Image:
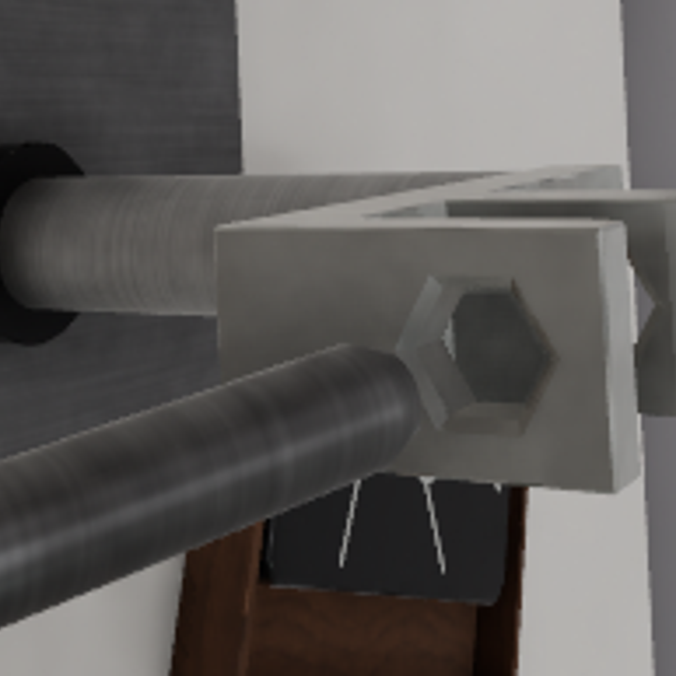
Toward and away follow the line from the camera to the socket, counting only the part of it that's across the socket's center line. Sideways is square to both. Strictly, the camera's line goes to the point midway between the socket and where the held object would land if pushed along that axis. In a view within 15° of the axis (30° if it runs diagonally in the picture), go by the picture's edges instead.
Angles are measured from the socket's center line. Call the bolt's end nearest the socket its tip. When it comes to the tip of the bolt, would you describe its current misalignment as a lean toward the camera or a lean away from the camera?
Toward
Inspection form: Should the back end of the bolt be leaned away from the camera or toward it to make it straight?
The back end should be leaned 23° toward the camera.
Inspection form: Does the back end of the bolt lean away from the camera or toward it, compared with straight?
The back end leans 23° away from the camera.
